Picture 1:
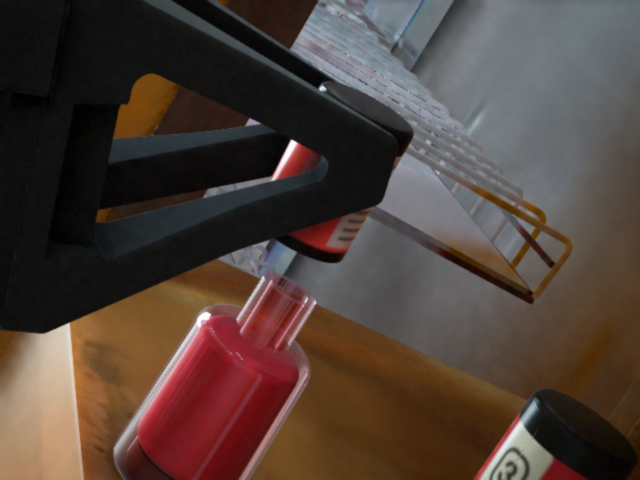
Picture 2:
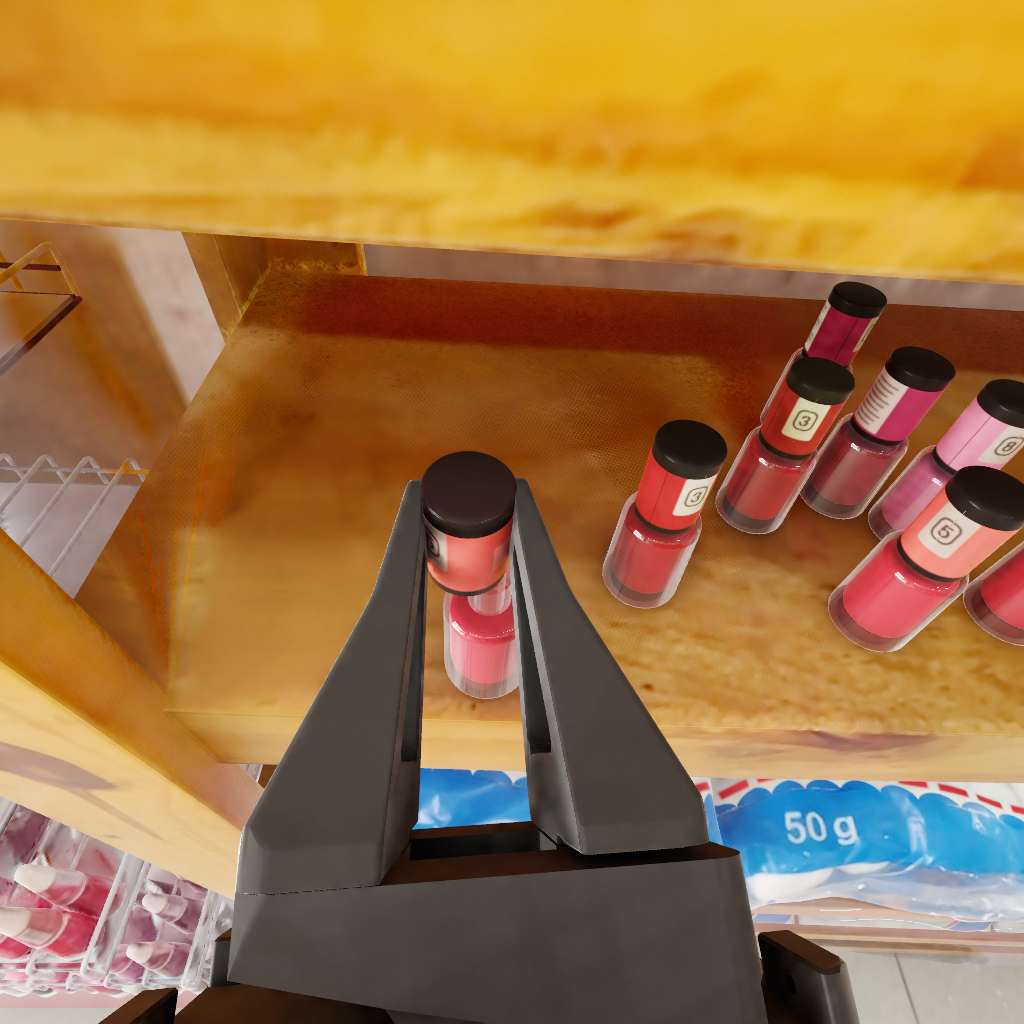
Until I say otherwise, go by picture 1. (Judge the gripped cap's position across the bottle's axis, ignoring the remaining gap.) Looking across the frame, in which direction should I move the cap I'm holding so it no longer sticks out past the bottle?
To the right.
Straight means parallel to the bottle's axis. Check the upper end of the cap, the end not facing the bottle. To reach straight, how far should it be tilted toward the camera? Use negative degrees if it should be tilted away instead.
-3°
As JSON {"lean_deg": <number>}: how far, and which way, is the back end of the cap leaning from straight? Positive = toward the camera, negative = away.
{"lean_deg": 3}
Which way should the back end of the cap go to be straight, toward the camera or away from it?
Away from the camera, by 3°.
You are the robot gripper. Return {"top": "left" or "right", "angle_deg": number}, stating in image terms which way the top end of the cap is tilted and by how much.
{"top": "left", "angle_deg": 3}
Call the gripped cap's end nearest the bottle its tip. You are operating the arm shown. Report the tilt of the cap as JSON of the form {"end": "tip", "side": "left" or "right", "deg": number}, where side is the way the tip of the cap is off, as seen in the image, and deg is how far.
{"end": "tip", "side": "right", "deg": 3}
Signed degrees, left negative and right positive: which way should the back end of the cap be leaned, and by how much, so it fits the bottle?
+3°
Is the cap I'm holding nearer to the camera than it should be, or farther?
It's farther than it should be.
